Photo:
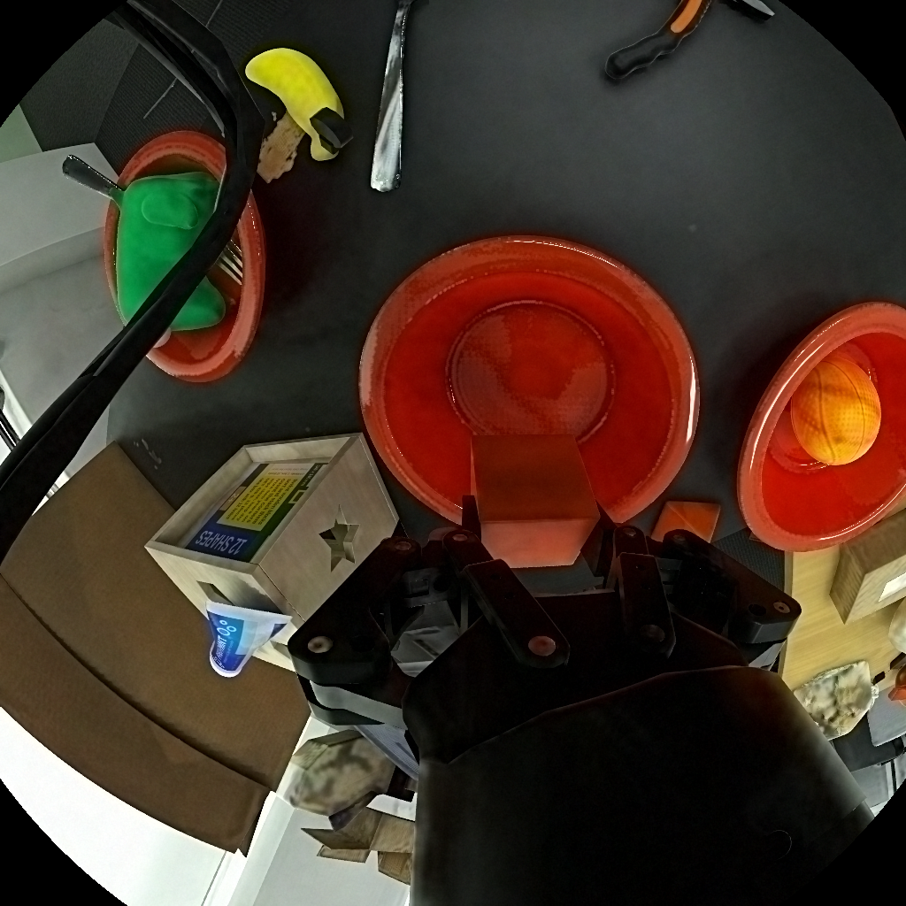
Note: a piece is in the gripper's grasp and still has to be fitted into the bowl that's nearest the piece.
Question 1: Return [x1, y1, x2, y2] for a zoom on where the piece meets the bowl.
[190, 80, 730, 620]
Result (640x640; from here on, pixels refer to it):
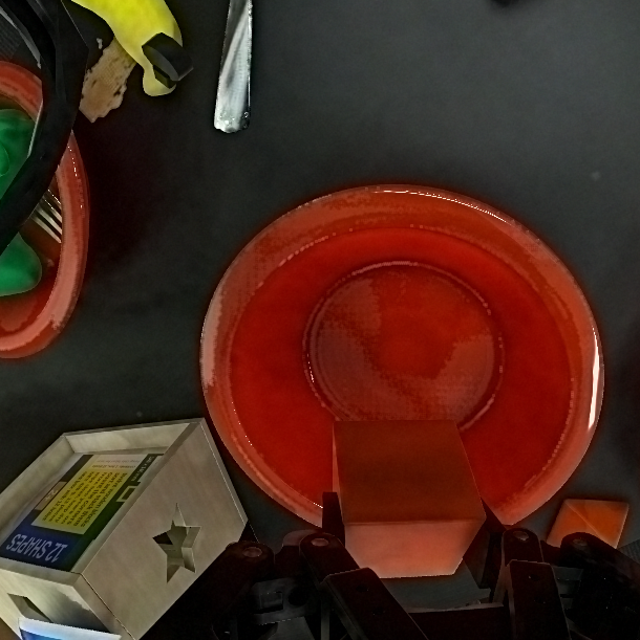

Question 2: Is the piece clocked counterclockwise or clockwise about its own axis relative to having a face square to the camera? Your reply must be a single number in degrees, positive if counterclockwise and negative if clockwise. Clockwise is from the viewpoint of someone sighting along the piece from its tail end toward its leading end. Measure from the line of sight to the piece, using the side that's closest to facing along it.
-10

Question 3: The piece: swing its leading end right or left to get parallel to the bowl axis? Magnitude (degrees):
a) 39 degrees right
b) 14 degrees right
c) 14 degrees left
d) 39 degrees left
b

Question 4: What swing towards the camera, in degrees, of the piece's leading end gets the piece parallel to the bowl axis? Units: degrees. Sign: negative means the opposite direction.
-15

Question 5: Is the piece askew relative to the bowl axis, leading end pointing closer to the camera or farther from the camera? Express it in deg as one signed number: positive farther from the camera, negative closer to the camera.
-15

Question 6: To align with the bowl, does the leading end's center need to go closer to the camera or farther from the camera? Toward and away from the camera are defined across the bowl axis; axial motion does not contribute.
Closer
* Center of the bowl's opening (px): (392, 407)
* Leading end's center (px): (388, 456)
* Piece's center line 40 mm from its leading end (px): (398, 544)
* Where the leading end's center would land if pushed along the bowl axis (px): (392, 438)
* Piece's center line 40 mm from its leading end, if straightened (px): (375, 525)
